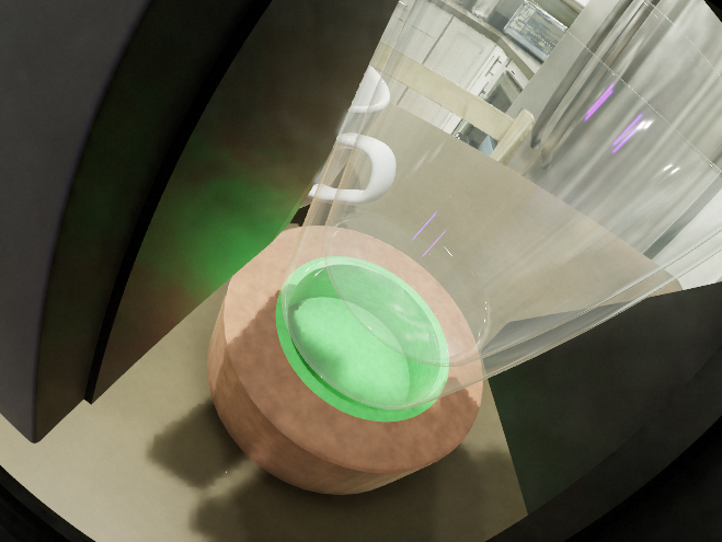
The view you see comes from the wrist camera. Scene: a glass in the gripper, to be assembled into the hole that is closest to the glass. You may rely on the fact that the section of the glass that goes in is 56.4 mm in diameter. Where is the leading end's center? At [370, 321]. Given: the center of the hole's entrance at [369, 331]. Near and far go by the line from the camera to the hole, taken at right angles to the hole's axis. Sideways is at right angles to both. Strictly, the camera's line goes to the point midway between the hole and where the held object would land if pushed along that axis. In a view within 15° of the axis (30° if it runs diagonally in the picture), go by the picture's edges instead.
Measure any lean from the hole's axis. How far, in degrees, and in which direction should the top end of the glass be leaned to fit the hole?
2.7° to the left

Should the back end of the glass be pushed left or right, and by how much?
Left, 2.7°

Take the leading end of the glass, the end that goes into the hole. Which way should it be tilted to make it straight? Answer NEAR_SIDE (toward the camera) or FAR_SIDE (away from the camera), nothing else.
FAR_SIDE

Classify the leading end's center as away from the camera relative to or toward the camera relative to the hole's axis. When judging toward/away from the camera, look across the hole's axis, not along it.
Toward

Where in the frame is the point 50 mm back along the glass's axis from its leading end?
[504, 179]

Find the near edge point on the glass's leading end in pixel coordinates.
[318, 379]

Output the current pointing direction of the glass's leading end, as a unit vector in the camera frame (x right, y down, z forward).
[-0.55, 0.67, 0.51]

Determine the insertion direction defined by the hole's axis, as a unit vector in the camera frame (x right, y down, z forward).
[-0.49, 0.67, 0.56]

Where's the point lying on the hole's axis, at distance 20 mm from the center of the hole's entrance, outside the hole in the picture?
[398, 298]

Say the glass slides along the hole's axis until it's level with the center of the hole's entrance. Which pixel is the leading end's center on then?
[329, 368]
